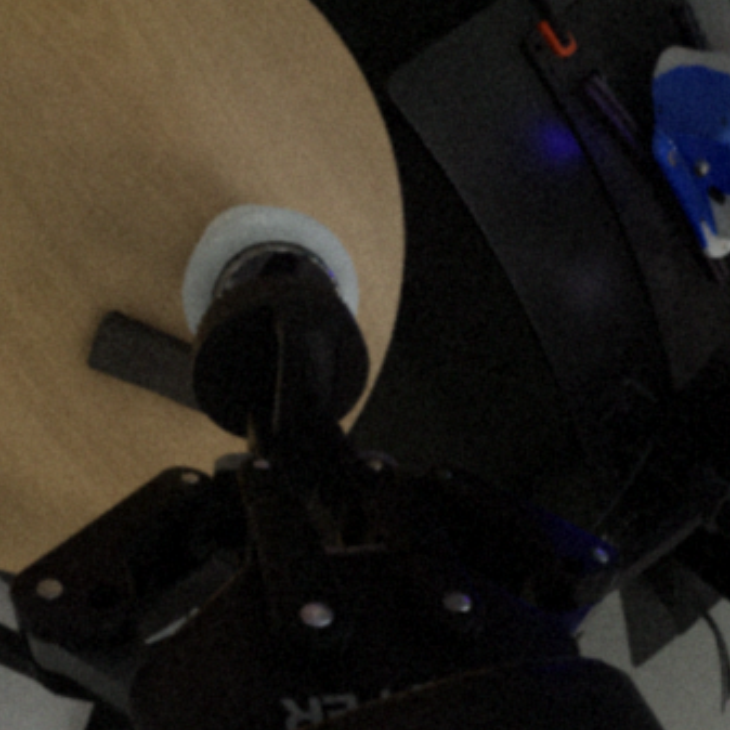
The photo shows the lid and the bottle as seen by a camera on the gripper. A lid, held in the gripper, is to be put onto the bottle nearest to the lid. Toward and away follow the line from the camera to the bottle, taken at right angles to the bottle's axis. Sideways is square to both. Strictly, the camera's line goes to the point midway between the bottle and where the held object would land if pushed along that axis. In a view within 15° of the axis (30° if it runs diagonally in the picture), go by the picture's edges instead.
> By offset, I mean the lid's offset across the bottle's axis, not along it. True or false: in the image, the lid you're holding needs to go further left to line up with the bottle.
False
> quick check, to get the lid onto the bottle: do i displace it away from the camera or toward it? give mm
toward the camera, 8.3 mm
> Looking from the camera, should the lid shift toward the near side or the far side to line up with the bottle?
Near side
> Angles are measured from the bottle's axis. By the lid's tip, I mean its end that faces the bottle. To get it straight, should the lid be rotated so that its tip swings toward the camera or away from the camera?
Away from the camera
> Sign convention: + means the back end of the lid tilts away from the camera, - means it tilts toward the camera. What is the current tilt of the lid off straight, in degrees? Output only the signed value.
+17
